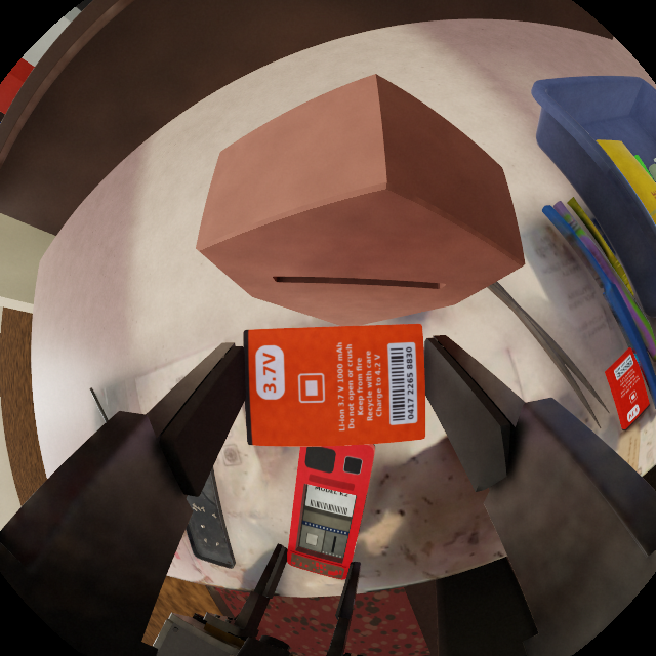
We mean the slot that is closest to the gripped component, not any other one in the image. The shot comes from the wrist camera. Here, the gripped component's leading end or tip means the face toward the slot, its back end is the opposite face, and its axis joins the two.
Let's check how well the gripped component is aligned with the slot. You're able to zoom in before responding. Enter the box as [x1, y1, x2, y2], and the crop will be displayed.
[140, 110, 510, 480]
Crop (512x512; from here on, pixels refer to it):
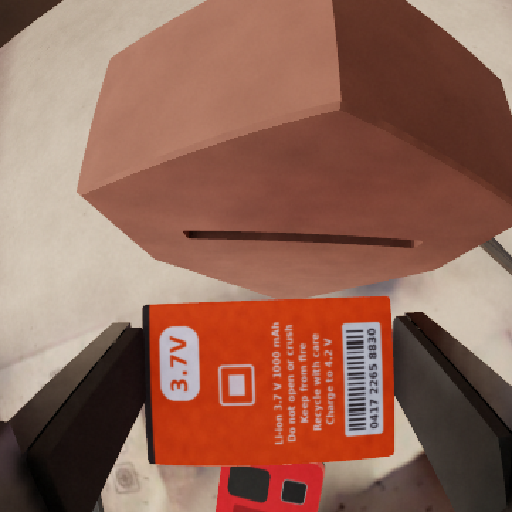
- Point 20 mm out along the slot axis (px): (302, 330)
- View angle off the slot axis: 73 degrees
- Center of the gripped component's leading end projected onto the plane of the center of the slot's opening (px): (268, 235)
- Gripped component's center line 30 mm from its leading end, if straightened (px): (260, 445)
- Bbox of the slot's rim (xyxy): [181, 230, 424, 248]
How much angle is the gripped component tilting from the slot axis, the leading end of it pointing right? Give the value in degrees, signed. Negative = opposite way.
-4
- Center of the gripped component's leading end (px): (266, 301)
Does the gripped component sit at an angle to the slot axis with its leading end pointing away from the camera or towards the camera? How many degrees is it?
Towards, 1 degree
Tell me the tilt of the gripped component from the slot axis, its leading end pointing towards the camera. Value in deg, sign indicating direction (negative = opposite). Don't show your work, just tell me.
1
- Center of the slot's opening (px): (304, 237)
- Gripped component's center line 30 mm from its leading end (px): (271, 444)
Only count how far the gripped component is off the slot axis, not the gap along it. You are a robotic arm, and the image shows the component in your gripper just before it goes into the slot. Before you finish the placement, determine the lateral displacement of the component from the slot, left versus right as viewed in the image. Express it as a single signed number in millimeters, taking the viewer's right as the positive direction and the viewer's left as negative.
-8 mm
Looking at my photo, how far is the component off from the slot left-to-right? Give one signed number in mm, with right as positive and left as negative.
-8 mm
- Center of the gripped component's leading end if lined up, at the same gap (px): (303, 303)
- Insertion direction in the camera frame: [0.04, -0.99, 0.14]
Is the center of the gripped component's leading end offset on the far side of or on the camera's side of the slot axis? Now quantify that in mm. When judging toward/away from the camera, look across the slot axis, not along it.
Camera's side, 1 mm
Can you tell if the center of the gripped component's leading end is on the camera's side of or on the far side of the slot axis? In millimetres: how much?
Camera's side, 1 mm
